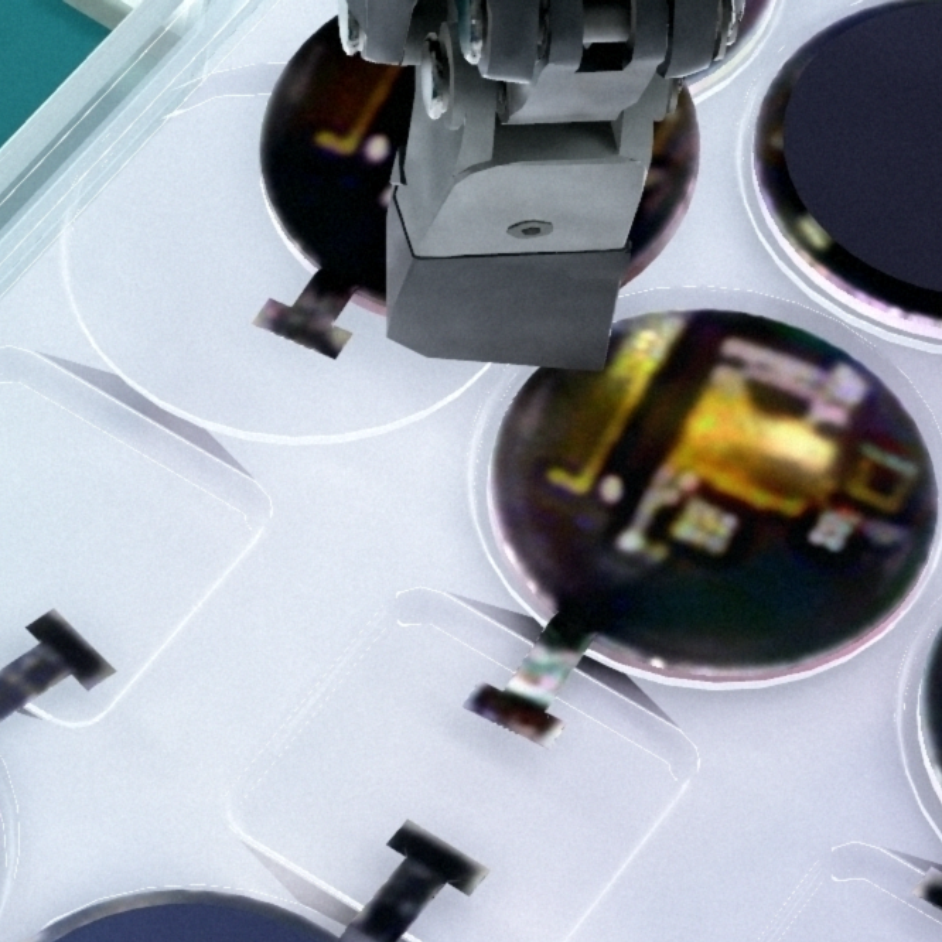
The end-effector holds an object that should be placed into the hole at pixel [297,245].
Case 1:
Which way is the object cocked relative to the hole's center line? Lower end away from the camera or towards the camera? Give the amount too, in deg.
Away, 2 degrees
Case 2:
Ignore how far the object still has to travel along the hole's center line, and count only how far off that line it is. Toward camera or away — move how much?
8 mm toward the camera.
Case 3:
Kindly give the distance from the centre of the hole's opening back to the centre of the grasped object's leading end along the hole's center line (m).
0.007 m
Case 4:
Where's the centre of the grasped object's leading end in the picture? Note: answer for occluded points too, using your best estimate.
(479, 157)
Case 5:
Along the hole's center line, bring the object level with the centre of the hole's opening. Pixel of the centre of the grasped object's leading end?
(475, 197)
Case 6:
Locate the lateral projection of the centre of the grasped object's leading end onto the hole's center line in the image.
(299, 205)
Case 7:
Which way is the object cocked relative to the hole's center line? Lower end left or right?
Right
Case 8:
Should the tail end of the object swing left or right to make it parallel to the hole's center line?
Right
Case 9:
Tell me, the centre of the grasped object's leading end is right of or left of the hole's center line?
Right
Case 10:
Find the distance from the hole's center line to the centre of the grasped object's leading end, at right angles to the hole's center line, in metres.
0.020 m
